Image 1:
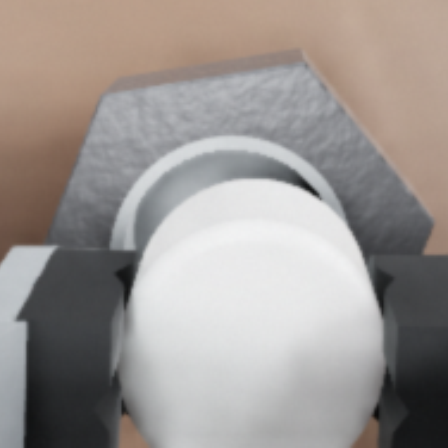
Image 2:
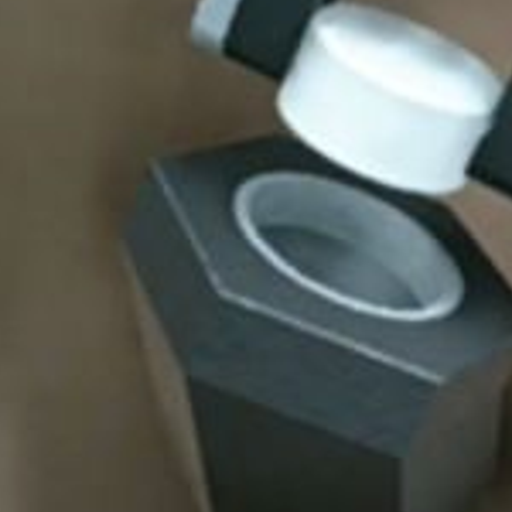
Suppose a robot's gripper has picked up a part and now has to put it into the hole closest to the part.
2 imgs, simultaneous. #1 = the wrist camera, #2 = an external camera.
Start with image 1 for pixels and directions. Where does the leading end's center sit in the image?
[252, 292]

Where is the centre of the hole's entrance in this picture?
[231, 257]

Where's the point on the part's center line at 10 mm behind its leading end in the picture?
[252, 338]

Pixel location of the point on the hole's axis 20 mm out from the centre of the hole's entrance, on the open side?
[224, 331]

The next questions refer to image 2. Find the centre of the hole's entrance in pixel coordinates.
[351, 242]

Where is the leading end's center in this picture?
[373, 137]

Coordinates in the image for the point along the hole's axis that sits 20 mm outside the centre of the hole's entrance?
[404, 131]

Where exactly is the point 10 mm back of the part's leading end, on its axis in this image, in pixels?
[400, 78]

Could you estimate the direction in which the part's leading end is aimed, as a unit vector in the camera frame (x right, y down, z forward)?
[-0.41, 0.83, 0.37]

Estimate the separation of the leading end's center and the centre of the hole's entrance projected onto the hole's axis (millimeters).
18.5 mm

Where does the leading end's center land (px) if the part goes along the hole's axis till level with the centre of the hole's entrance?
[323, 241]

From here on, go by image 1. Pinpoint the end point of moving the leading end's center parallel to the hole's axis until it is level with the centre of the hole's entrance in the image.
[254, 231]

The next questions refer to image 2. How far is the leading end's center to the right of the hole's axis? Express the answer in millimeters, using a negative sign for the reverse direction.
-3.7

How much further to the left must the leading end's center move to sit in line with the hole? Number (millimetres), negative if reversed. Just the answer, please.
-3.7

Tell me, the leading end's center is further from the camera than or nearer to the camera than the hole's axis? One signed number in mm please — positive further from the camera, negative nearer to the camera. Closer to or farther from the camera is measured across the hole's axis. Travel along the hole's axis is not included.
-3.9
